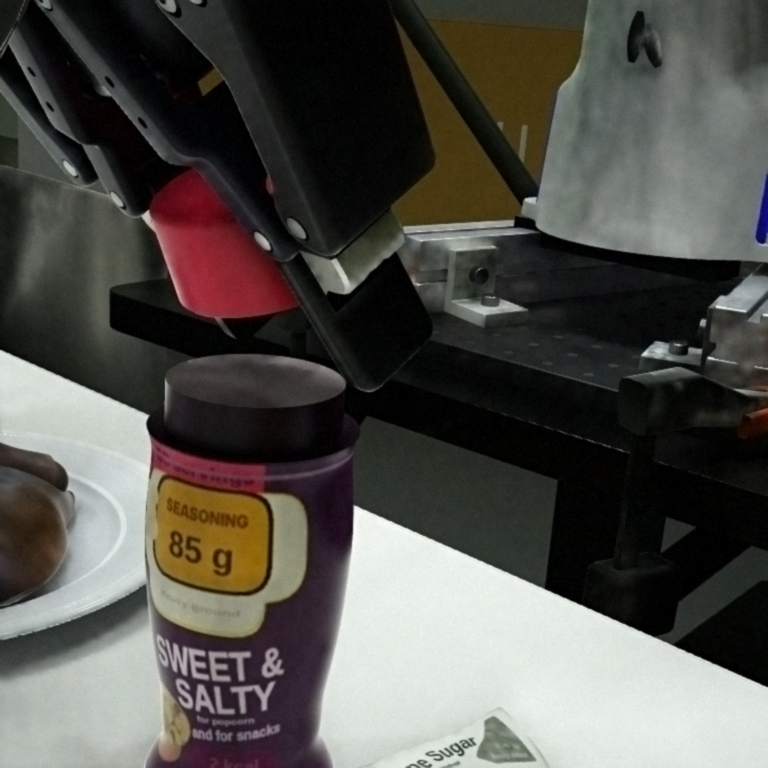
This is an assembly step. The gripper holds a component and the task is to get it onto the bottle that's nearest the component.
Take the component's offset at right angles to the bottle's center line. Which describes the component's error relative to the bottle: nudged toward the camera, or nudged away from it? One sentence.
It's nudged toward the camera.

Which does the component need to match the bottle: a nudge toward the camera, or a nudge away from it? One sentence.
It needs a nudge away from the camera.

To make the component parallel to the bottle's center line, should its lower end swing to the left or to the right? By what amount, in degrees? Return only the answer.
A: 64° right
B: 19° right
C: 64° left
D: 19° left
D

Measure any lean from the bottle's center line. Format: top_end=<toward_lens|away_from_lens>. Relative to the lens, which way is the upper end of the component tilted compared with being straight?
top_end=toward_lens
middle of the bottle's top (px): [256, 378]
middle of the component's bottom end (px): [287, 264]
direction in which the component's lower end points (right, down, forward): [0.25, 0.85, 0.46]
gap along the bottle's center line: 29.6 mm
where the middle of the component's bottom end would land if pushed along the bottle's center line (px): [280, 392]
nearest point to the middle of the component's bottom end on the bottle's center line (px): [261, 254]
